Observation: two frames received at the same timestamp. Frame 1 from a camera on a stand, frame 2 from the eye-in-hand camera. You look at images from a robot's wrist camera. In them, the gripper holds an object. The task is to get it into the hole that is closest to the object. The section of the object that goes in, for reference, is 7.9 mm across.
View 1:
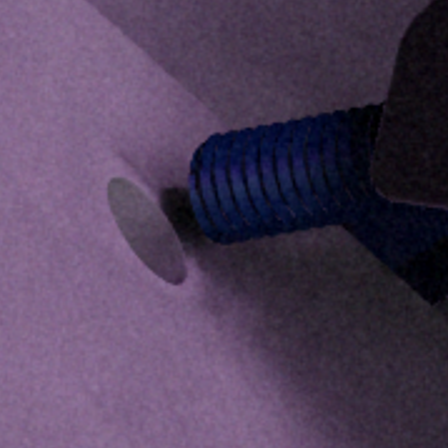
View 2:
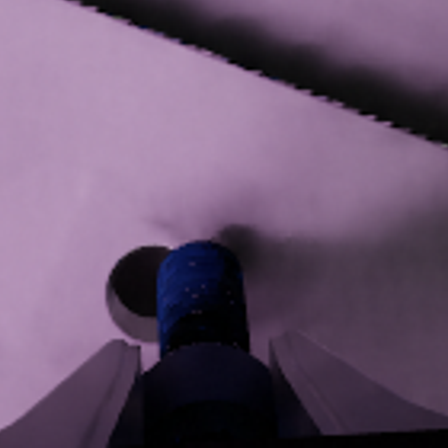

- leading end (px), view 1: [216, 190]
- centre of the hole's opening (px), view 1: [148, 229]
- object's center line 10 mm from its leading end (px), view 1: [337, 168]
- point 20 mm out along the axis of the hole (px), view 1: [372, 79]
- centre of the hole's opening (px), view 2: [153, 293]
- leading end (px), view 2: [199, 275]
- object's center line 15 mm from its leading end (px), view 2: [205, 372]
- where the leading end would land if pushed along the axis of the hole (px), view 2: [198, 269]
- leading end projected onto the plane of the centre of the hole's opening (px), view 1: [172, 220]
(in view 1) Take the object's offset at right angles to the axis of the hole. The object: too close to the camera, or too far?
Too far
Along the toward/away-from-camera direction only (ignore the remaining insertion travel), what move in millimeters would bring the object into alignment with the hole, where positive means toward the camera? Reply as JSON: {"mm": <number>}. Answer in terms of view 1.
{"mm": 4.7}
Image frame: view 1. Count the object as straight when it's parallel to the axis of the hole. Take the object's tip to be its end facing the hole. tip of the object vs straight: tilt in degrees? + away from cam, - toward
+12°
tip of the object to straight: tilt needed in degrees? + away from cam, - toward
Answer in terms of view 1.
-12°
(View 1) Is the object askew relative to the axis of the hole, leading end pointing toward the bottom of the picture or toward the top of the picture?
up
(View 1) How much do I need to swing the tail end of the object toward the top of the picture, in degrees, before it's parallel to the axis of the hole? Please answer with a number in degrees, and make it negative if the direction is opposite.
20
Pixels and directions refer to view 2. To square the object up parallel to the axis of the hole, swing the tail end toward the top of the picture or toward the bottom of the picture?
up
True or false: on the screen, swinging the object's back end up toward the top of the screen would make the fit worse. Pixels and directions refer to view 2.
False
